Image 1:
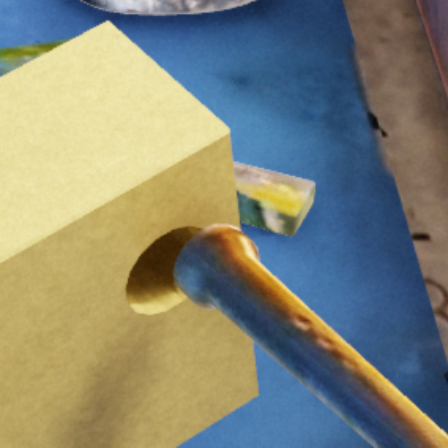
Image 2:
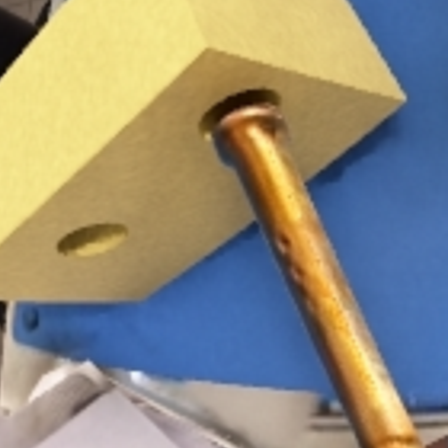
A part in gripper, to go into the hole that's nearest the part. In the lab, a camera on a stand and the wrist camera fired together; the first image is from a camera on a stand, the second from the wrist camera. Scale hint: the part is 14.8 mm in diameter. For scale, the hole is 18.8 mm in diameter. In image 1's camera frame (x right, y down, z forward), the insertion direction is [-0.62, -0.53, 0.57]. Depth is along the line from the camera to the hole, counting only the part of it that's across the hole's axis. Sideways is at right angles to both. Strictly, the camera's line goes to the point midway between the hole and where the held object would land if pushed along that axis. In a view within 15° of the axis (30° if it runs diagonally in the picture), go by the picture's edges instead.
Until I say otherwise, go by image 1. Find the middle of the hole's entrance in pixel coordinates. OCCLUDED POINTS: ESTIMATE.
(169, 270)
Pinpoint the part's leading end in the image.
(203, 254)
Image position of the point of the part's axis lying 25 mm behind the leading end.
(290, 332)
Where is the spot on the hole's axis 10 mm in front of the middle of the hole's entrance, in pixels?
(202, 302)
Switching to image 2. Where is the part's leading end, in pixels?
(244, 121)
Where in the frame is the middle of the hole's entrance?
(240, 115)
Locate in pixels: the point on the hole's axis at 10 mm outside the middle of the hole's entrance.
(257, 154)
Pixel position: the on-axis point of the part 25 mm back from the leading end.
(291, 228)
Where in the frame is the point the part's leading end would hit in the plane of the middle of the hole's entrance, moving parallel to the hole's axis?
(235, 100)
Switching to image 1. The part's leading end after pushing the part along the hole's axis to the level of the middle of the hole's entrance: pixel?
(186, 237)
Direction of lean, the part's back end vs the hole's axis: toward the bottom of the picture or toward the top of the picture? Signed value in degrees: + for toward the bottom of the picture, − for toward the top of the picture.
-1
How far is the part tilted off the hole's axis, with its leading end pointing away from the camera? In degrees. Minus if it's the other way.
2
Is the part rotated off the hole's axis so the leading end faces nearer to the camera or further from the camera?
further
